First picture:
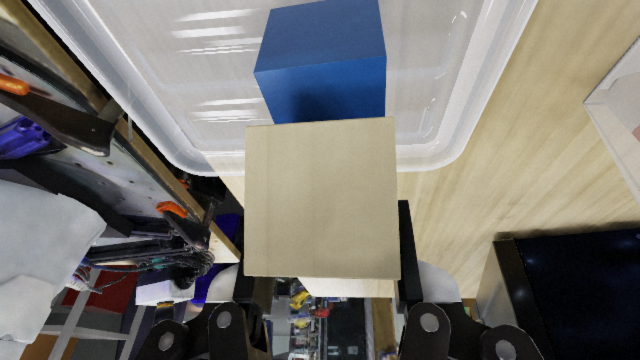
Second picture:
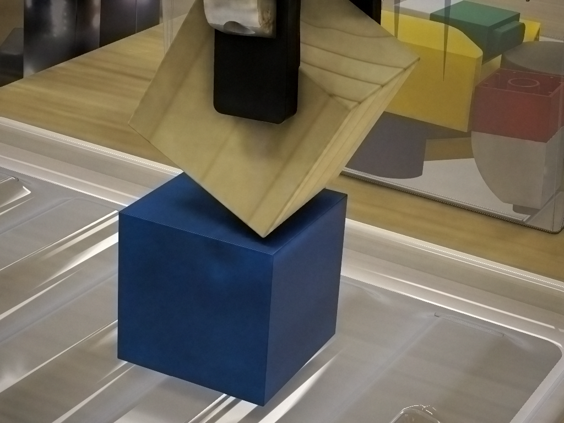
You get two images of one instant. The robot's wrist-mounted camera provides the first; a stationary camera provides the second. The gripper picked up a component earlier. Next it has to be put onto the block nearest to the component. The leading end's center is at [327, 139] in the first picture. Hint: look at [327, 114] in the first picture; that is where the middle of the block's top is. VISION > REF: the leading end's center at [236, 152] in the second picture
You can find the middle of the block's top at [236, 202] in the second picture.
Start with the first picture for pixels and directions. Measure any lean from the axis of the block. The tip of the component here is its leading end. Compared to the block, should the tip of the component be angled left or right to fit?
Right.

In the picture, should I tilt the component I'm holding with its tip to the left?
No

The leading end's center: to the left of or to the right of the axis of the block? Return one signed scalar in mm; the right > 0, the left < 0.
0.6

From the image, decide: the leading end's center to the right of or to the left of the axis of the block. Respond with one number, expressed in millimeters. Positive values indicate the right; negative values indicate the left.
0.6

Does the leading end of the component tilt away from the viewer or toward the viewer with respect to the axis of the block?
Toward

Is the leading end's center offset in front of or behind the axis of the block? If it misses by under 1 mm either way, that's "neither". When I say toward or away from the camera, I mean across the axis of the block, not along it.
In front

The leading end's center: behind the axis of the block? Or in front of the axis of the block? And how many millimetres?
1.4 mm in front

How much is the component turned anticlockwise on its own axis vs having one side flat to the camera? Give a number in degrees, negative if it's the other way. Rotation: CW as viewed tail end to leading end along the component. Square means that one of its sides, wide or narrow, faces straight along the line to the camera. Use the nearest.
8

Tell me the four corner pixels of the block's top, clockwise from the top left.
[251, 72], [387, 54], [384, 147], [286, 155]

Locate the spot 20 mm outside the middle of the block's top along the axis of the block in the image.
[325, 148]

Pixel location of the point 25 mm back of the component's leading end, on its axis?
[328, 198]

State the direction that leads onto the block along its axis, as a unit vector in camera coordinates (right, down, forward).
[0.04, -0.83, 0.55]

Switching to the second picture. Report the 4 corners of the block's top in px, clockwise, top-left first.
[116, 211], [204, 157], [349, 193], [273, 255]

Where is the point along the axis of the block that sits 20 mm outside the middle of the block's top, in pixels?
[239, 141]

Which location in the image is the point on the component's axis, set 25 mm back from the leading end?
[274, 91]

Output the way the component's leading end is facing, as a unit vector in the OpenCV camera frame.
[-0.46, 0.68, 0.57]

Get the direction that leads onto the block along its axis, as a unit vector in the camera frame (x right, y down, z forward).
[-0.06, 0.91, 0.41]

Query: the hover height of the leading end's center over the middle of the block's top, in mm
15.9

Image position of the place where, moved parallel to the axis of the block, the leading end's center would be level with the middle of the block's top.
[234, 200]

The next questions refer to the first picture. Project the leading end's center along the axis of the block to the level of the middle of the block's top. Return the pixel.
[328, 112]

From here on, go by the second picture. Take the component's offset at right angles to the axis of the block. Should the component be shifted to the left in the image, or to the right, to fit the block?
It should be shifted to the right.

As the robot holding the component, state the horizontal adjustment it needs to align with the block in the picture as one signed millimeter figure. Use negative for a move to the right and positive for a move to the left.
-0.8 mm
